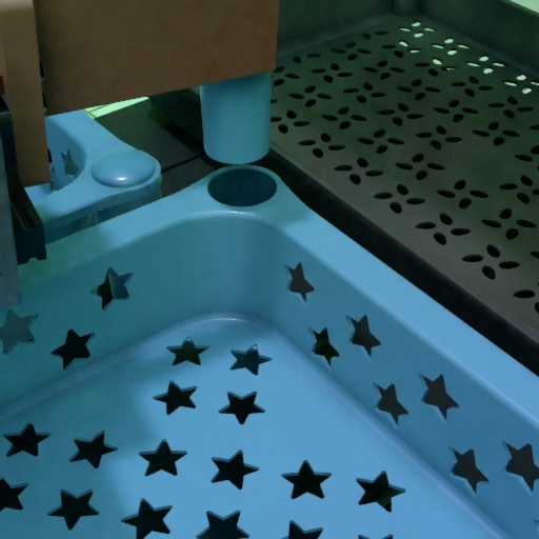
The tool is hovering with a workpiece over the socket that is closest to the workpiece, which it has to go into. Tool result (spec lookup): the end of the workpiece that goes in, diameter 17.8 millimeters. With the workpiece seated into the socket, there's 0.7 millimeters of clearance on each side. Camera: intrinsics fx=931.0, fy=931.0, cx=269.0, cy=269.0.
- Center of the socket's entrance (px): (242, 186)
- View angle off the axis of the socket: 56°
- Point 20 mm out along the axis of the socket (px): (240, 123)
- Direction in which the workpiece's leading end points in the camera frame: [0.01, 0.79, 0.61]
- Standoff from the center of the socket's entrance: 14 mm
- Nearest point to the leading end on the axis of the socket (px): (241, 142)
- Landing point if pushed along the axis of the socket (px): (238, 194)
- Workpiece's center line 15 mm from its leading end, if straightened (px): (235, 99)
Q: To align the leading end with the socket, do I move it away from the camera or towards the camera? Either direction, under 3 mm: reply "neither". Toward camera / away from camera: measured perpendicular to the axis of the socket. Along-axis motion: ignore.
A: Away
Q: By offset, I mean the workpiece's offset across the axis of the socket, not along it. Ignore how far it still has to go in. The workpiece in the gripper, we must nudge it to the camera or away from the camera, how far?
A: Away from the camera, 4 mm.
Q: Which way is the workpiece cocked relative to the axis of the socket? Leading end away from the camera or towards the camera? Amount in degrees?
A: Towards, 1°
